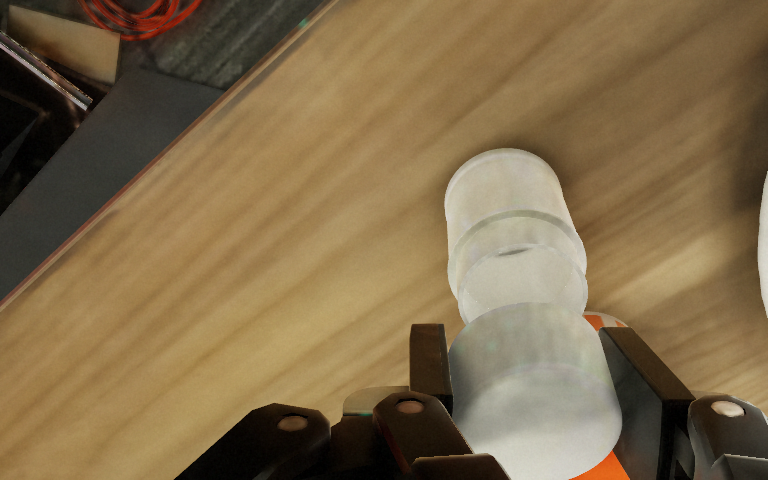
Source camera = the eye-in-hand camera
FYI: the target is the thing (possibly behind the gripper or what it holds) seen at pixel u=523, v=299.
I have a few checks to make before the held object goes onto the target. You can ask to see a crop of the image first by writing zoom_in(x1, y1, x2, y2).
zoom_in(350, 150, 680, 480)
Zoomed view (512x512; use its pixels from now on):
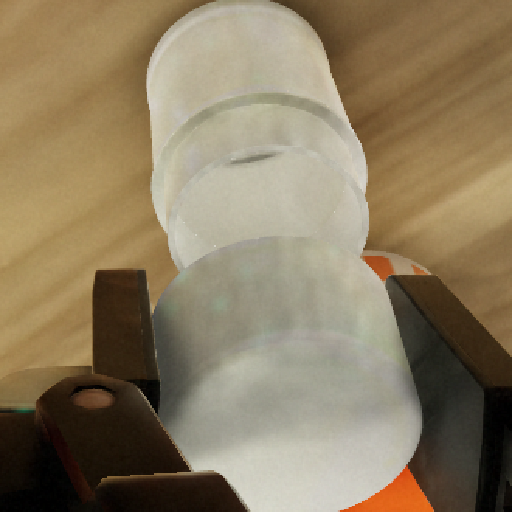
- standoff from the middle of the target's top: 18.1 mm
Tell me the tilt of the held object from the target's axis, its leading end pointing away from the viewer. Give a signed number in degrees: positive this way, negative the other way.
-4
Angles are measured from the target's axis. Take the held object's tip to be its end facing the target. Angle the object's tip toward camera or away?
away
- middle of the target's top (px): (268, 232)
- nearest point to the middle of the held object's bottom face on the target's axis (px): (286, 311)
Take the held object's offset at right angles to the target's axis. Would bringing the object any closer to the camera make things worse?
No
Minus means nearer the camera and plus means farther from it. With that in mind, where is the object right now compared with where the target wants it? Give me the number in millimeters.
+2.3 mm
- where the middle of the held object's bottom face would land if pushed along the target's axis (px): (253, 247)
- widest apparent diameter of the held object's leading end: 242 px
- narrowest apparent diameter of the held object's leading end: 172 px
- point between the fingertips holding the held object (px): (260, 332)
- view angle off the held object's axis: 45°
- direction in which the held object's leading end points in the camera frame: [0.00, -0.58, 0.81]
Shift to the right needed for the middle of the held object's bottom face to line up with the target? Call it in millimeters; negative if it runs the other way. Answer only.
2.6
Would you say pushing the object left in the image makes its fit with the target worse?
Yes
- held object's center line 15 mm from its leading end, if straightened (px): (285, 406)
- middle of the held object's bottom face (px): (269, 327)
